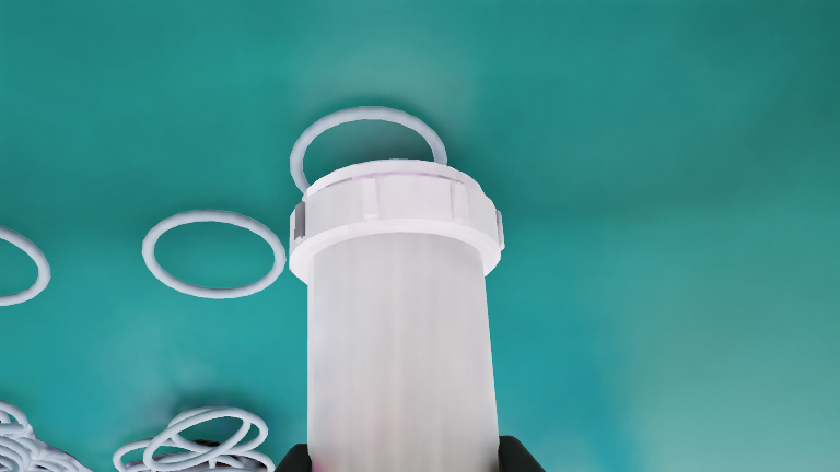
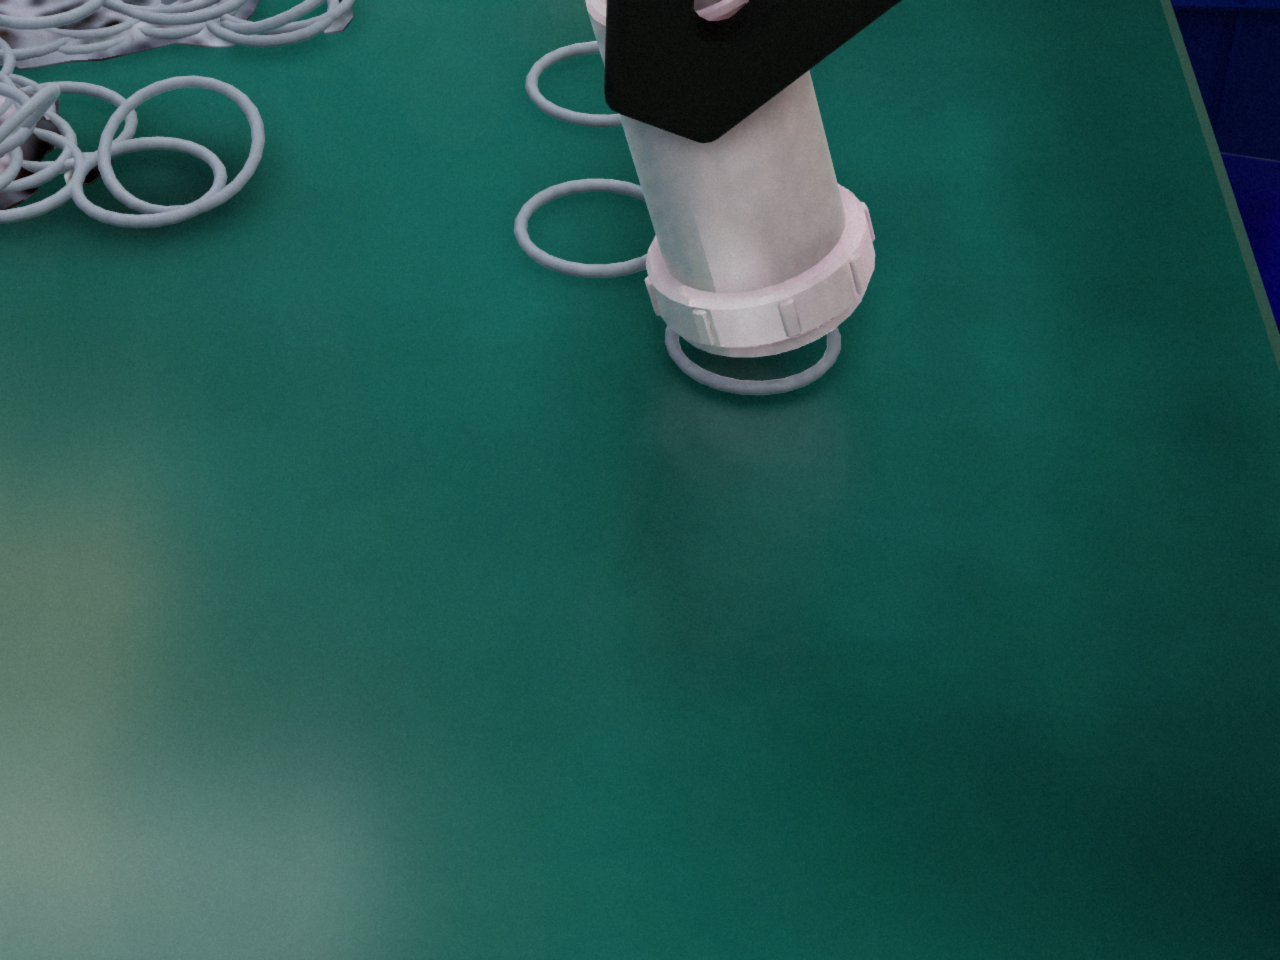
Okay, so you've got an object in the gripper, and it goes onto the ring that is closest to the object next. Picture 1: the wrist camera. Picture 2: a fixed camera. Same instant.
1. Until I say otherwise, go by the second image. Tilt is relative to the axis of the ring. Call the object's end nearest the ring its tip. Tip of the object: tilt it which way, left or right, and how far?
15° to the left
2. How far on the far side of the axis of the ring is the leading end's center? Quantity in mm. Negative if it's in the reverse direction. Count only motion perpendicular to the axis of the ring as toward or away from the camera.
-3.2
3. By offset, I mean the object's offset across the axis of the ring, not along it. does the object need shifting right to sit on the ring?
no
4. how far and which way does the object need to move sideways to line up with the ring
2.2 mm left
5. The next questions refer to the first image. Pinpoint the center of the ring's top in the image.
(368, 170)
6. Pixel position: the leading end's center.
(393, 200)
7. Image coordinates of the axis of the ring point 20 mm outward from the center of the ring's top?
(373, 274)
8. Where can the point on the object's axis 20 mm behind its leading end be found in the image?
(398, 331)
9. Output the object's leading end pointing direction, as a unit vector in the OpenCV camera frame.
[-0.05, -0.92, 0.40]
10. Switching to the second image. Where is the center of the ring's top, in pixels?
(753, 333)
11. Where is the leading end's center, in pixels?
(771, 299)
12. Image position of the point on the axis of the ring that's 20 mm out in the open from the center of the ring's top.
(758, 211)
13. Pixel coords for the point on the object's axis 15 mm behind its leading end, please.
(746, 208)
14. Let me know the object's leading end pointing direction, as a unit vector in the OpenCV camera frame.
[0.25, 0.75, 0.61]
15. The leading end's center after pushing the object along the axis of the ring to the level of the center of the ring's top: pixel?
(768, 348)
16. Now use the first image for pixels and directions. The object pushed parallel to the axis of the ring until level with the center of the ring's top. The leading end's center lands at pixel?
(390, 160)
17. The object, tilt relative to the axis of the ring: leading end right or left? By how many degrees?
1 degree right
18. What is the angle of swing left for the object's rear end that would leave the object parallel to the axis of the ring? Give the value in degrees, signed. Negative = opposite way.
-1
